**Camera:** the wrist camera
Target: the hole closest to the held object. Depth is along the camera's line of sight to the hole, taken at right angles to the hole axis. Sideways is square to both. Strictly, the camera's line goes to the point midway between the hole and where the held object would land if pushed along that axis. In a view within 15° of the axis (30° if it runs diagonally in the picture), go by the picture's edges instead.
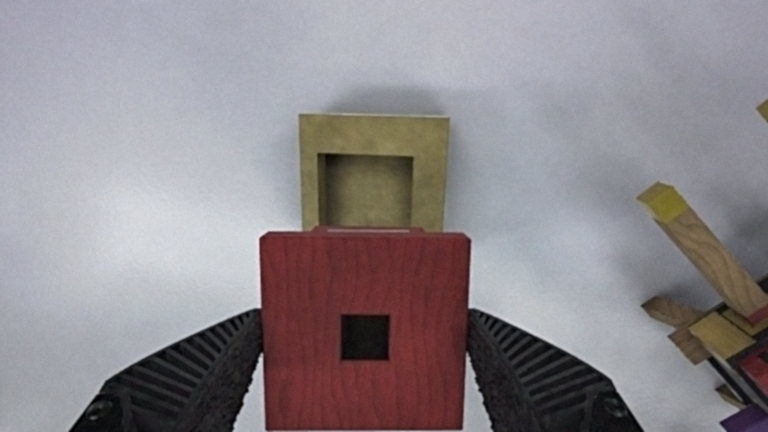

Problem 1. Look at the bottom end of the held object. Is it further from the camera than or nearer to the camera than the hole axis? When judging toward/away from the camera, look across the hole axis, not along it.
Further

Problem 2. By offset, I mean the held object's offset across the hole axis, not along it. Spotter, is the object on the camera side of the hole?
No

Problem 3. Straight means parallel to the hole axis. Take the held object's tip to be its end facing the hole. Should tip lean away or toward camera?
toward

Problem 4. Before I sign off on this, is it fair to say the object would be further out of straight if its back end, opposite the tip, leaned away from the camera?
No

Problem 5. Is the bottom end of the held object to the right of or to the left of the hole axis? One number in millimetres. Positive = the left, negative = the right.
-21.8

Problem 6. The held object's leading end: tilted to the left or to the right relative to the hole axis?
Left

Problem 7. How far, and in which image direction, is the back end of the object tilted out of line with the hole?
4° to the right

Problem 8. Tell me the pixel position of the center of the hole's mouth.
(364, 202)

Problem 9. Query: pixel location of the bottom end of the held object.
(368, 278)

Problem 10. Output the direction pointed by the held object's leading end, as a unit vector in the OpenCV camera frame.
[-0.02, -0.14, 0.99]

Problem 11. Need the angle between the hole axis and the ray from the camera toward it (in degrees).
16

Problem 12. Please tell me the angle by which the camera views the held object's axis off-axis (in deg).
17

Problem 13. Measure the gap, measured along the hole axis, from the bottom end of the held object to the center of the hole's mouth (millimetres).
41.2

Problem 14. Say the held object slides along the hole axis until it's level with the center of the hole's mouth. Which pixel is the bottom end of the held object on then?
(379, 250)

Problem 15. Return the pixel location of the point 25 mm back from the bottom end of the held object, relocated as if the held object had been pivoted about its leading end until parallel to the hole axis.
(359, 301)
